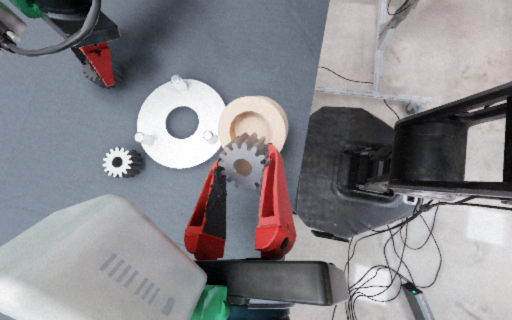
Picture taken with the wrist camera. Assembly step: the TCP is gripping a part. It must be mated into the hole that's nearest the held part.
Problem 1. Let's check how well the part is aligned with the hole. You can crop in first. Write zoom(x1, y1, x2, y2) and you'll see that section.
zoom(220, 100, 330, 210)
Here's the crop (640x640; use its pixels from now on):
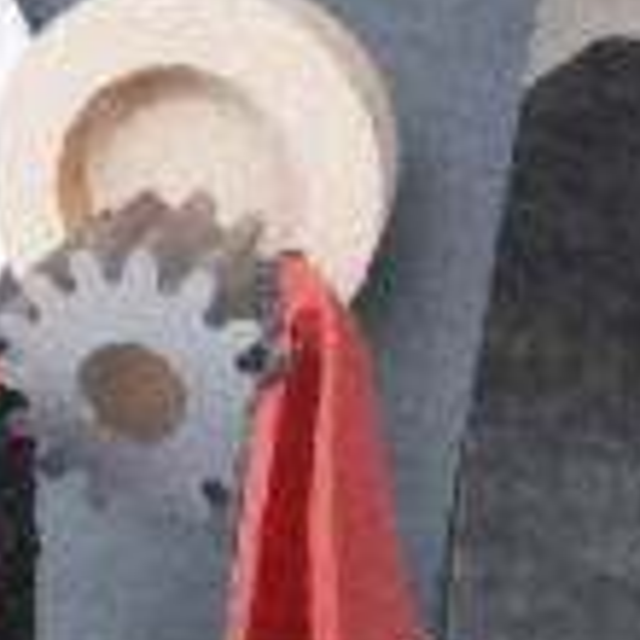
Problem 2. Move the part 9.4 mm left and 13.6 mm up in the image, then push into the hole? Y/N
No. Tilt the part's back end 4 deg right and 6 deg up in the image, pivoting on its leading end. Then make that move, and guide it straight in.
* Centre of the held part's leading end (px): (191, 318)
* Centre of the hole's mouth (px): (174, 195)
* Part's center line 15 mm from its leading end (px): (158, 360)
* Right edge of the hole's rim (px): (301, 201)
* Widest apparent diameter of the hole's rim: 257 px
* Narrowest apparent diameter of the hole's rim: 238 px
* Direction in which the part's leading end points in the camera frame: [0.30, -0.42, 0.86]
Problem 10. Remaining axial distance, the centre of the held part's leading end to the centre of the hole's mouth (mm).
Can't tell exactly from this far: probably 17 to 36 mm. A closer look would settle it.
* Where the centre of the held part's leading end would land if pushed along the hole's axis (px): (227, 274)
